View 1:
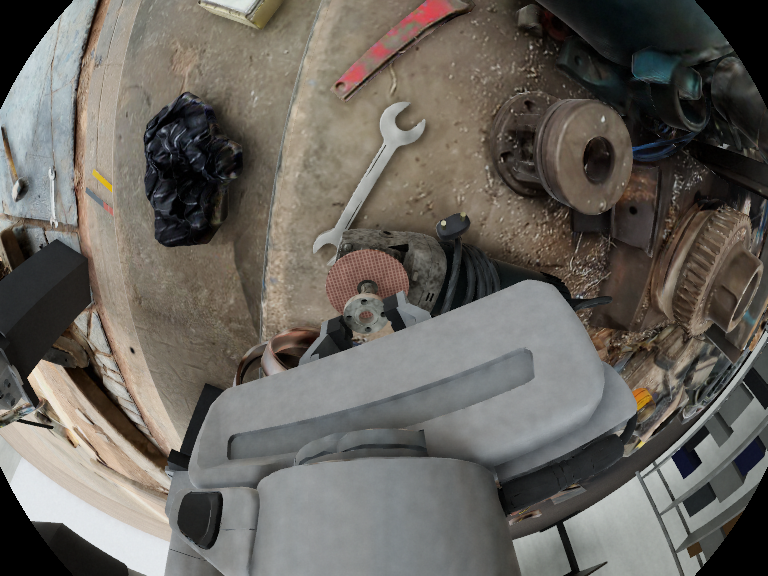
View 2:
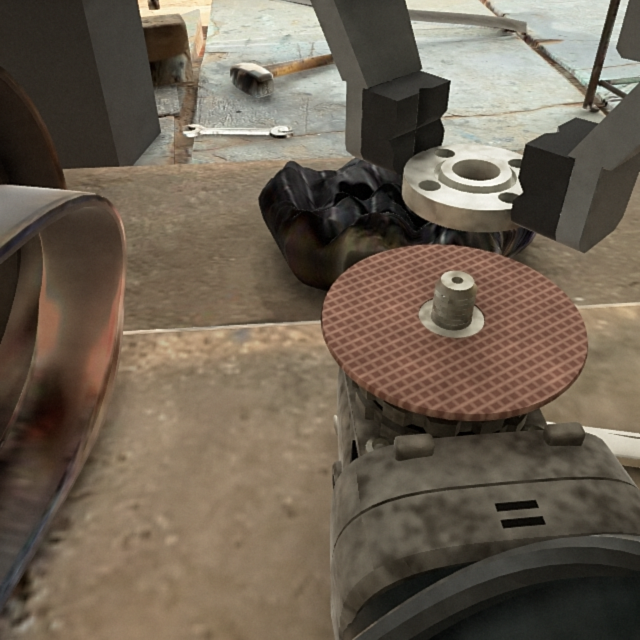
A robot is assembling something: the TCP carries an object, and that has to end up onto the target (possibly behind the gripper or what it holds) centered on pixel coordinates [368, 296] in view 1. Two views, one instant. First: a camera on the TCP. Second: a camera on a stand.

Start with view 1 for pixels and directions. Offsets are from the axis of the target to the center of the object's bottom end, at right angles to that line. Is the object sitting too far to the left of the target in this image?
Yes
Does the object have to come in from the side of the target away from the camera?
No
